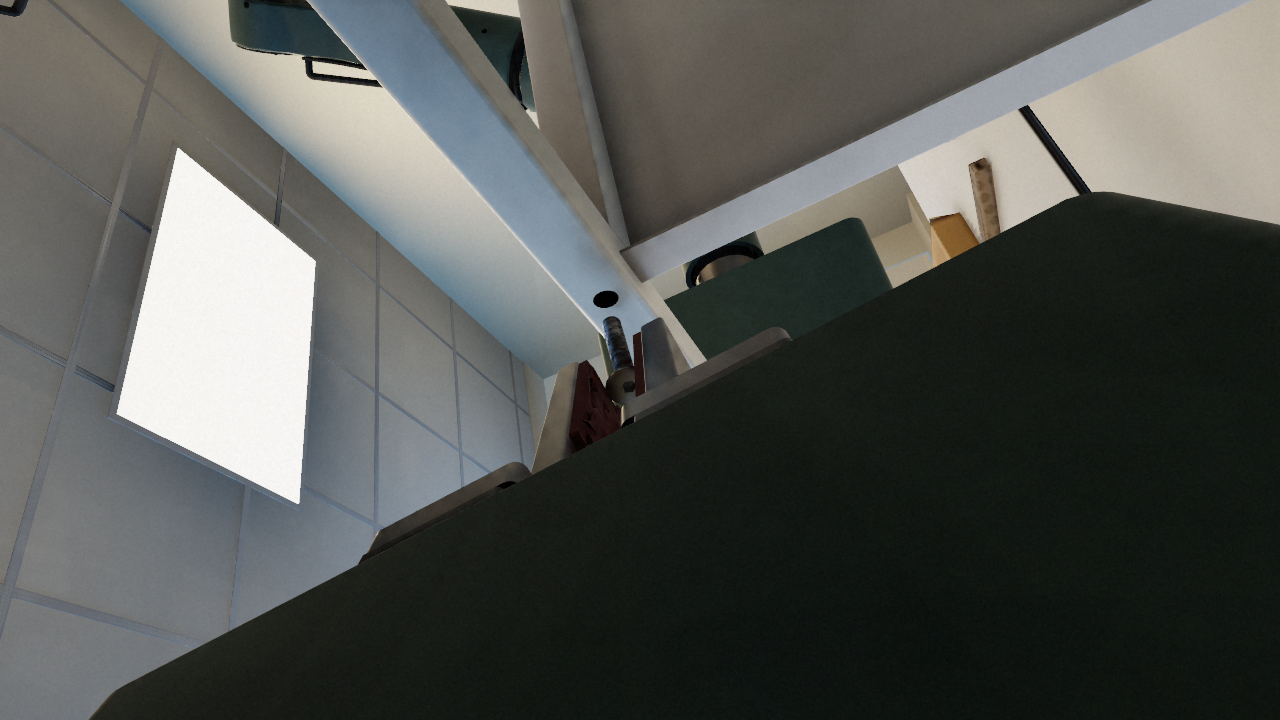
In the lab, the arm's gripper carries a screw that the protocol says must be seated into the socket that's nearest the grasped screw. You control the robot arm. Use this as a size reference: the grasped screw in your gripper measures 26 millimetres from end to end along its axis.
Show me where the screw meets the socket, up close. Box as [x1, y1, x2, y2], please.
[520, 280, 690, 450]
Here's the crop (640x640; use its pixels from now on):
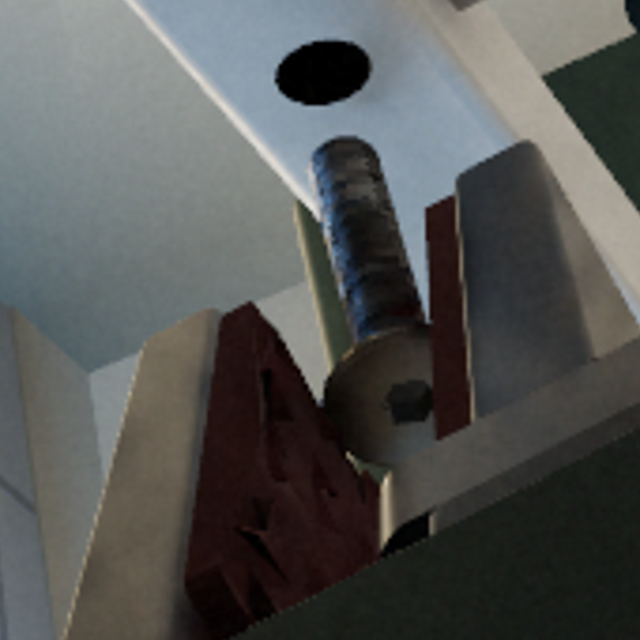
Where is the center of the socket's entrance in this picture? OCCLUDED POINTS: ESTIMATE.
(323, 72)
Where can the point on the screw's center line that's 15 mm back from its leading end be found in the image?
(379, 295)
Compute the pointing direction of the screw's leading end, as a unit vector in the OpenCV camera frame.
[-0.18, -0.59, 0.79]
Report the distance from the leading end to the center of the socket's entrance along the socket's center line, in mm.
4.5 mm
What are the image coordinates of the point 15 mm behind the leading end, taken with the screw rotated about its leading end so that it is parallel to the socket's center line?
(379, 342)
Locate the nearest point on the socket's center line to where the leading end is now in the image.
(334, 124)
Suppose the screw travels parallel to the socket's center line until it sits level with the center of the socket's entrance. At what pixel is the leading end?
(331, 110)
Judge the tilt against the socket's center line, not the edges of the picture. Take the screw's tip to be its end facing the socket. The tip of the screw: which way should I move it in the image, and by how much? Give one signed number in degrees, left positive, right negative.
-2.3°
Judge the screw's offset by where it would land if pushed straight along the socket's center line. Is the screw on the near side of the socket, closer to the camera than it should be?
No
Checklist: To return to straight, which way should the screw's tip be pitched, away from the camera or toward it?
The tip should be pitched 15.4° toward the camera.
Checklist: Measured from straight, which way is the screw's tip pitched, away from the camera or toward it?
The tip is pitched 15.4° away from the camera.
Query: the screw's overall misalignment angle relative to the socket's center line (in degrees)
15.6 degrees
